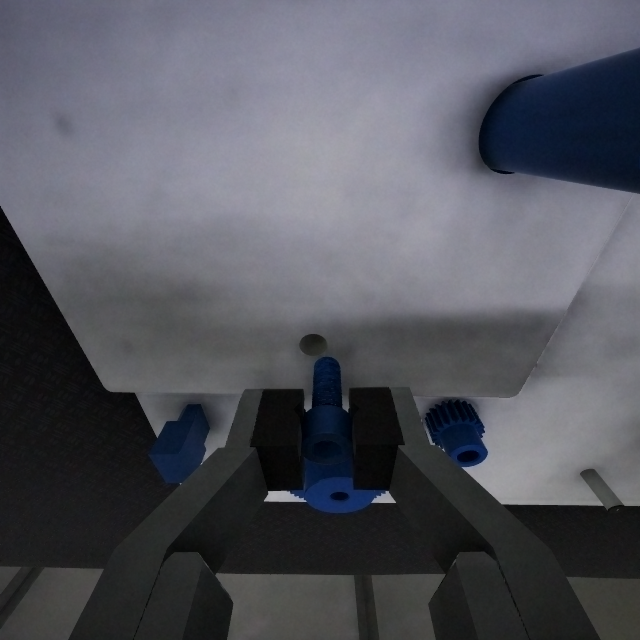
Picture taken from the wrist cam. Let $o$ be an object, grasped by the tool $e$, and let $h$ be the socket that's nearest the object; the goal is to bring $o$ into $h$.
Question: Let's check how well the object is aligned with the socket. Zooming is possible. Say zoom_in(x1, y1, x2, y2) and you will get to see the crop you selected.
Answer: zoom_in(270, 310, 420, 460)
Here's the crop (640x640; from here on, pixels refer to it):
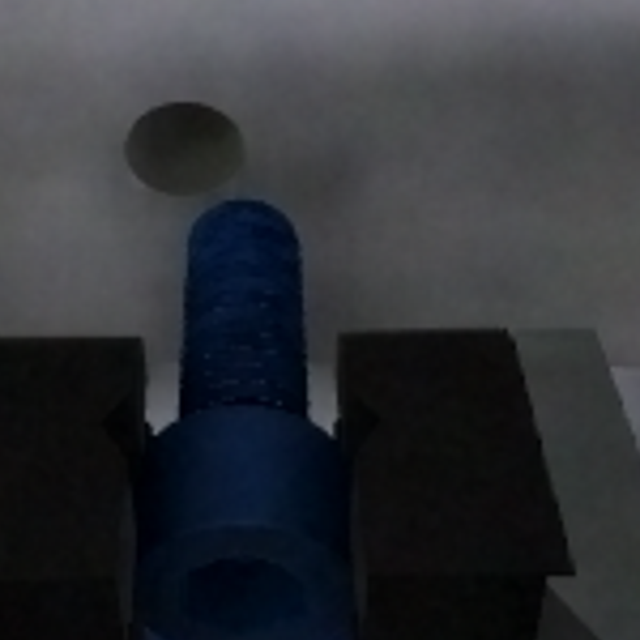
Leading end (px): [243, 242]
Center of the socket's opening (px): [184, 152]
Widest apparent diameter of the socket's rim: 117 px
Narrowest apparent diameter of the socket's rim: 92 px
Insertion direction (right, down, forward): [0.01, -0.54, 0.84]
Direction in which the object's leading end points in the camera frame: [0.02, -0.55, 0.83]
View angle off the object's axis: 43°
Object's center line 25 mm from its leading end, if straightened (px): [250, 550]
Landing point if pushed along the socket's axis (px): [242, 187]

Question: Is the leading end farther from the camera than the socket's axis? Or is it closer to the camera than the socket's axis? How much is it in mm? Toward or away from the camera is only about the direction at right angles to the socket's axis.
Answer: Farther, 3 mm

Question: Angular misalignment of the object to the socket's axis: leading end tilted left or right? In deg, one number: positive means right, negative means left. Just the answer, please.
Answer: 1

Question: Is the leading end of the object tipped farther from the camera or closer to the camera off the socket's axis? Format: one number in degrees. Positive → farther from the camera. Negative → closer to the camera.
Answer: -1
